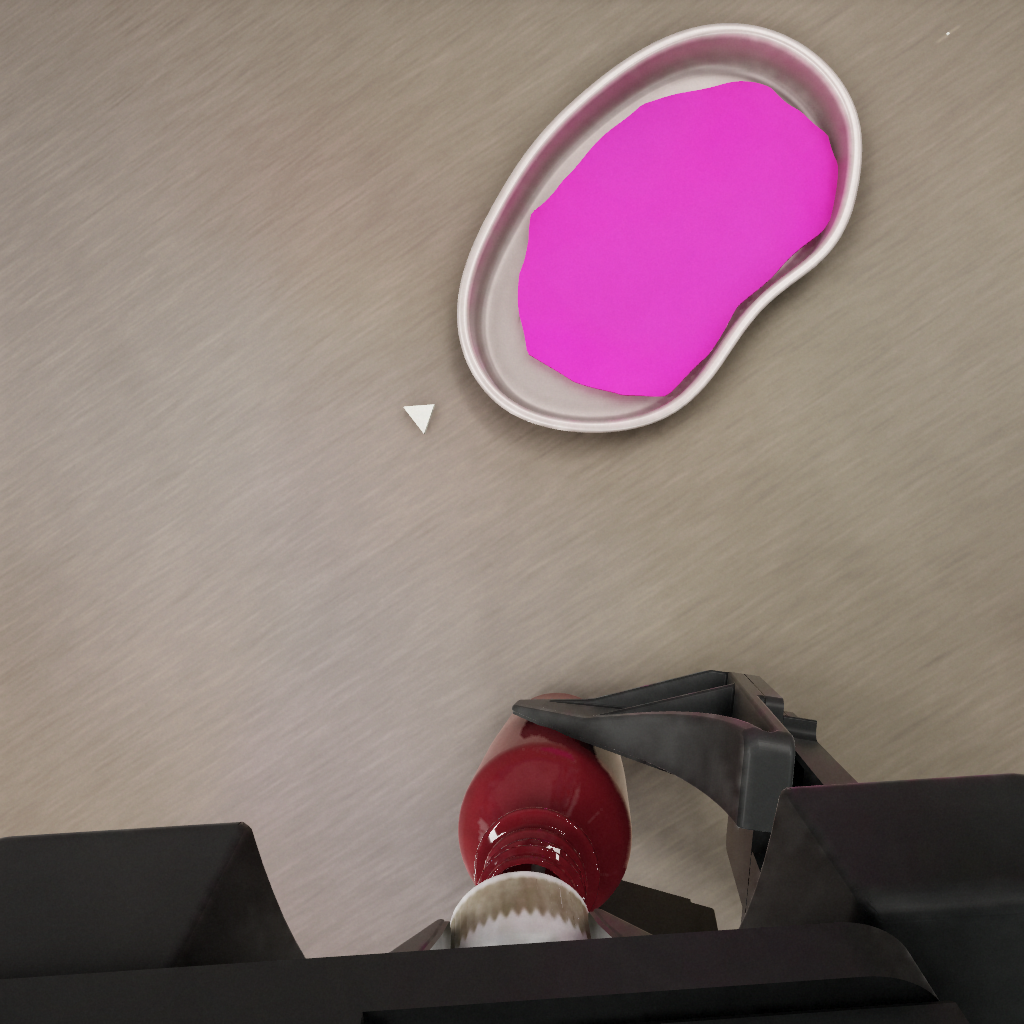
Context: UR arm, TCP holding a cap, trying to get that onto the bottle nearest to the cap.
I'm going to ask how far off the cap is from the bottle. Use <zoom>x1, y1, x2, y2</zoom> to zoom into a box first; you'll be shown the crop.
<zoom>360, 684, 700, 1024</zoom>
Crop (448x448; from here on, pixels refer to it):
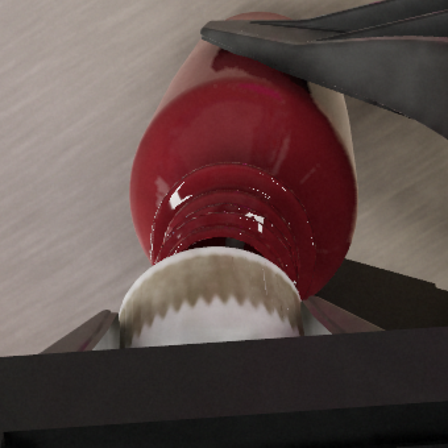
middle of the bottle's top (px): [222, 298]
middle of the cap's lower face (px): [211, 323]
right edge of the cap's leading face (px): [302, 330]
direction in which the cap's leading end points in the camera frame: [-0.06, -0.25, 0.97]
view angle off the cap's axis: 46.2°
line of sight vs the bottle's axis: 26.4°
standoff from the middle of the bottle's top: 17.3 mm
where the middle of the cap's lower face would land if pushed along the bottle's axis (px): [221, 272]
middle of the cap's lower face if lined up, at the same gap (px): [212, 352]
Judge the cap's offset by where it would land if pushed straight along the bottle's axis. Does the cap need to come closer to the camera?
No.
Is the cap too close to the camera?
Yes.
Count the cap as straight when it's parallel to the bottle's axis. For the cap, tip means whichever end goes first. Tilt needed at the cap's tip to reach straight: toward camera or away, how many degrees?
Away, 17.1°
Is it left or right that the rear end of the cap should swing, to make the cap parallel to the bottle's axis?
left
